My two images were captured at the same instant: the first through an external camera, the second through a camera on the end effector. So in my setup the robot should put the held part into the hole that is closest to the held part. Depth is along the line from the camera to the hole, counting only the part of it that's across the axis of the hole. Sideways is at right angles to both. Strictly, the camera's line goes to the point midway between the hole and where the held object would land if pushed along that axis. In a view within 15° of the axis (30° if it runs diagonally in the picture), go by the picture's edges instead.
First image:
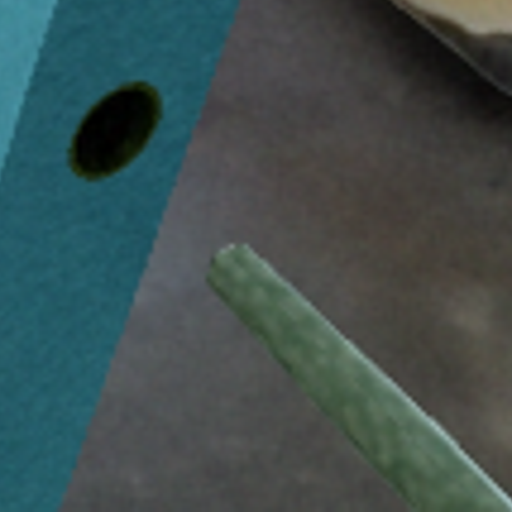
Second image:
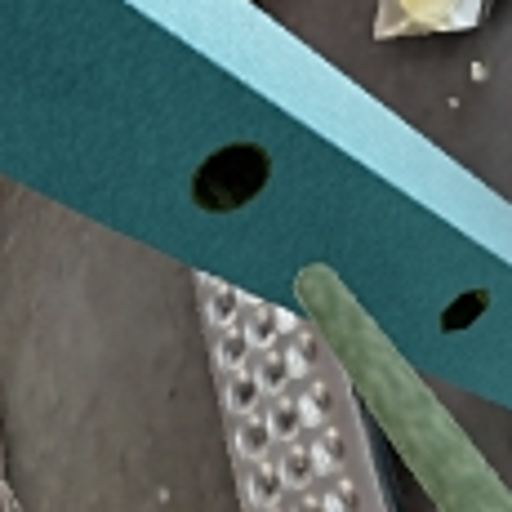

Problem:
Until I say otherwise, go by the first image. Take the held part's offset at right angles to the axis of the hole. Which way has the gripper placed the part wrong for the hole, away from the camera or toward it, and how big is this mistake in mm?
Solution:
Away from the camera, 1.3 mm.
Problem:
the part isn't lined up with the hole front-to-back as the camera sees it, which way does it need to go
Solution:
forward, toward the camera
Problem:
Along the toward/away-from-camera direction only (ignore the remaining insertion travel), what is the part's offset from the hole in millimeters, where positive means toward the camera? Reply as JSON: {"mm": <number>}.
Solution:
{"mm": -1.3}
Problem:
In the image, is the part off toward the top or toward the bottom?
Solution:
Bottom
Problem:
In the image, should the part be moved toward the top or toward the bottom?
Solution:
Top
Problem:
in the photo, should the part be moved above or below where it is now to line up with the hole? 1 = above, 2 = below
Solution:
1
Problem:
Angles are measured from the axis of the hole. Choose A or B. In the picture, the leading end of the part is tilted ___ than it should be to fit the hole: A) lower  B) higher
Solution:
B
